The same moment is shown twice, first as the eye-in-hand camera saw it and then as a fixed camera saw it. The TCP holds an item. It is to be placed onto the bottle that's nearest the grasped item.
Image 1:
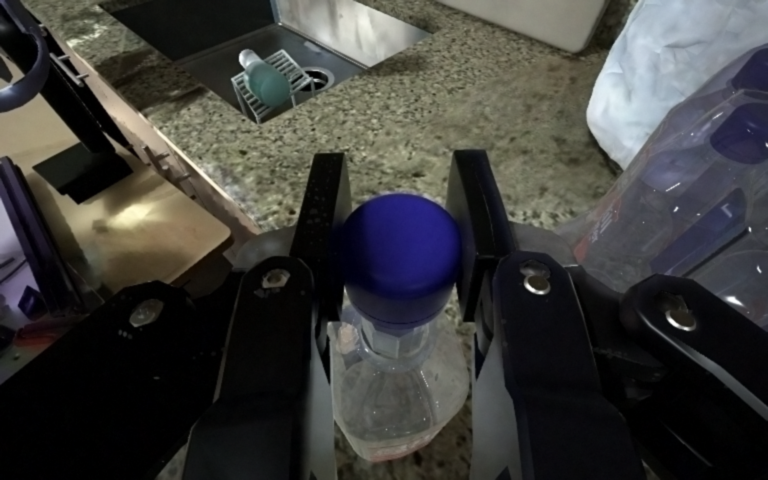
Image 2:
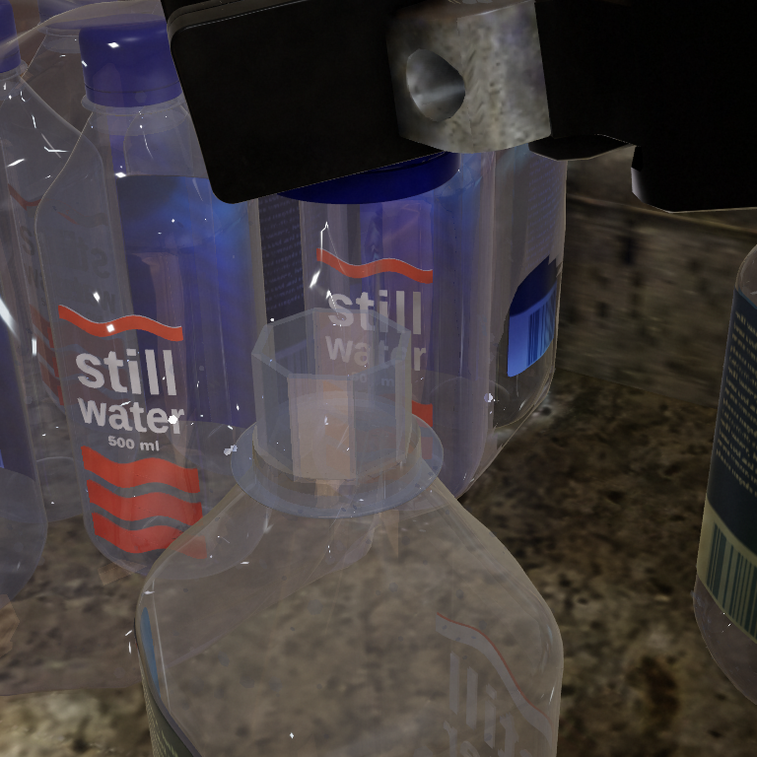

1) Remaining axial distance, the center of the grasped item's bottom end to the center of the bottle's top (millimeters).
27 mm
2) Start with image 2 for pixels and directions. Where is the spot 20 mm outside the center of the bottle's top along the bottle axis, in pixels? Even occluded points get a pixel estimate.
(326, 213)
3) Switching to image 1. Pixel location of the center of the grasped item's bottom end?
(398, 278)
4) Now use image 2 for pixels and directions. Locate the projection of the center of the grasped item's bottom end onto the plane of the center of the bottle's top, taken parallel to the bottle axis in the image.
(358, 340)
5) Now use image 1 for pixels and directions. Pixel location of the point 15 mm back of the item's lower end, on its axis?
(400, 247)
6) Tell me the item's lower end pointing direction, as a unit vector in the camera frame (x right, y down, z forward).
[0.01, 0.58, 0.81]
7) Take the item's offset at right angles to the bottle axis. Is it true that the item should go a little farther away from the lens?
Yes
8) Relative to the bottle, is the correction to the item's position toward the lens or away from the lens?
Away from the lens
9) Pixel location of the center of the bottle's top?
(396, 307)
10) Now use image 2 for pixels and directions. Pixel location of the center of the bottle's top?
(332, 342)
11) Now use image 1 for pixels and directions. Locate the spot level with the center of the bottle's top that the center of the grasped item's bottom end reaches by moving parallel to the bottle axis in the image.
(395, 318)
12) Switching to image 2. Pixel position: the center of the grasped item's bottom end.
(352, 164)
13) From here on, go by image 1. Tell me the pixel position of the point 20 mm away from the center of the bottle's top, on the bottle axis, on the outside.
(398, 278)
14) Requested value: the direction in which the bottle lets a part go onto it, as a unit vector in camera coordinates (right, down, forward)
[-0.01, 0.58, 0.81]
